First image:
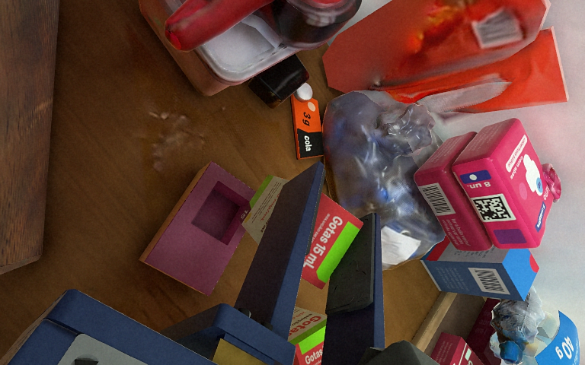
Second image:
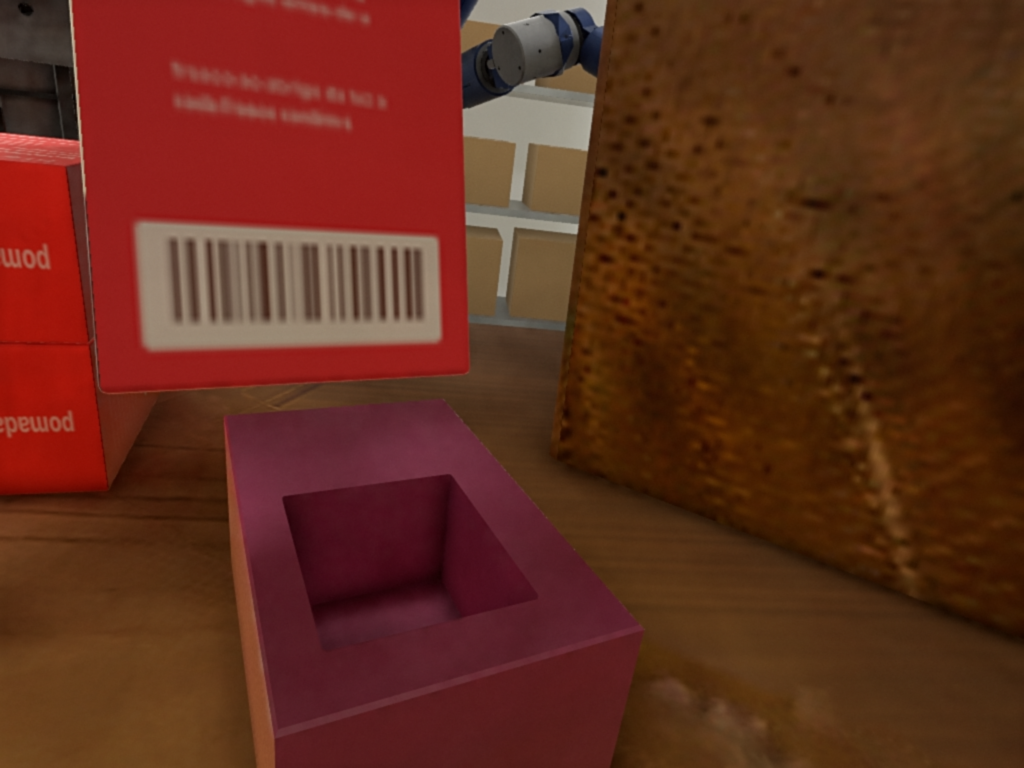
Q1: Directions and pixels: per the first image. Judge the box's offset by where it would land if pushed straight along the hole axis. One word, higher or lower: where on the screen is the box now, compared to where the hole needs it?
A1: lower

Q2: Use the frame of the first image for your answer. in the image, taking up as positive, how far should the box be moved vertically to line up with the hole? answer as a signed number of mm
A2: +6.4 mm

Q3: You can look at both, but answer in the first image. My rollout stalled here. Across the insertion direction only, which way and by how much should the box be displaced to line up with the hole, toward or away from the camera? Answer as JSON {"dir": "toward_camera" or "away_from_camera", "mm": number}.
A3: {"dir": "toward_camera", "mm": 23.3}

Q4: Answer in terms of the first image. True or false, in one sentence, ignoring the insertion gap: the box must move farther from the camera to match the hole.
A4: False, it must not move farther from the camera.

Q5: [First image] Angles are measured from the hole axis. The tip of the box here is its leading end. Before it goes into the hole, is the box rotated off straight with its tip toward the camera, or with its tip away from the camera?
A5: It's rotated with its tip away from the camera.

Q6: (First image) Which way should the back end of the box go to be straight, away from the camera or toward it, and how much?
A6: Away from the camera, 14 degrees.

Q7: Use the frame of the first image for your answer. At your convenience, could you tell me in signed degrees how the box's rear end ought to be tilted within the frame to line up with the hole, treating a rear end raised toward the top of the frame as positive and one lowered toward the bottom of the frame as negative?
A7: +13°
